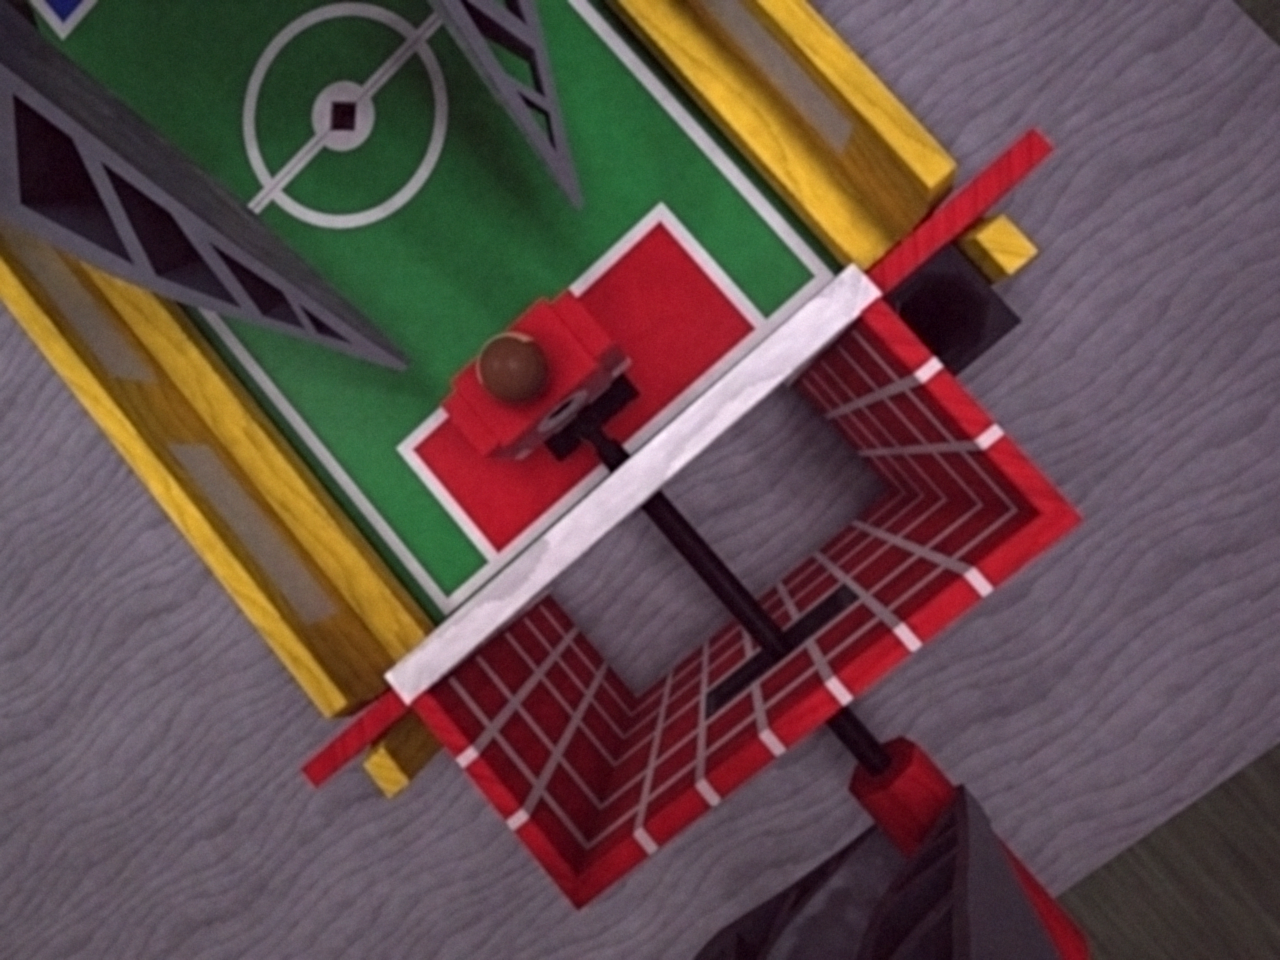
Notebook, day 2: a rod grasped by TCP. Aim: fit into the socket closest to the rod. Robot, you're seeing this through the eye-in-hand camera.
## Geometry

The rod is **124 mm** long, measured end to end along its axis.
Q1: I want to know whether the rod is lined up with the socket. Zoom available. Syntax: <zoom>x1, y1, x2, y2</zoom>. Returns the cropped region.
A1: <zoom>520, 340, 630, 450</zoom>
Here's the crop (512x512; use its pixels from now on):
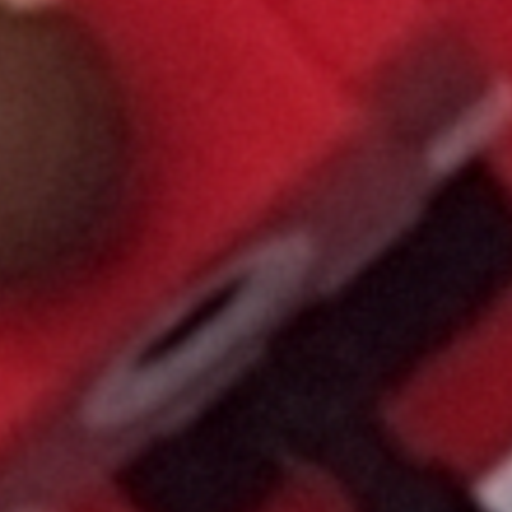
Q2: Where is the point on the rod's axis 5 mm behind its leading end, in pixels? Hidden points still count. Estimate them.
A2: (349, 441)
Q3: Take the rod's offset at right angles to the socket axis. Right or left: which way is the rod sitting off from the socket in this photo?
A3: right
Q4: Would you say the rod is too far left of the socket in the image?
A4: No
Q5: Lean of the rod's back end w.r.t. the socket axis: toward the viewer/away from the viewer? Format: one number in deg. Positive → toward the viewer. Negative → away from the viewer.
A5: 4
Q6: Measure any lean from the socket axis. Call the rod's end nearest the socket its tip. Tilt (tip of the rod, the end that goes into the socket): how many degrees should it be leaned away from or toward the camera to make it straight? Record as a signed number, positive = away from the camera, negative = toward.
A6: -4°
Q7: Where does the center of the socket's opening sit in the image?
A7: (197, 331)
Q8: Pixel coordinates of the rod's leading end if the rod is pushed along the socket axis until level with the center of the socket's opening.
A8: (238, 312)
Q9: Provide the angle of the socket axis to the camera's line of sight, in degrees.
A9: 77°
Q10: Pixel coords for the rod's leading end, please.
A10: (272, 352)
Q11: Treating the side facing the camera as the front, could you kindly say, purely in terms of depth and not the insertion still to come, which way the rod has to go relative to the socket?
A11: Toward the front
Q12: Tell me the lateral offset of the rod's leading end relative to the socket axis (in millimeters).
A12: 2.9 mm
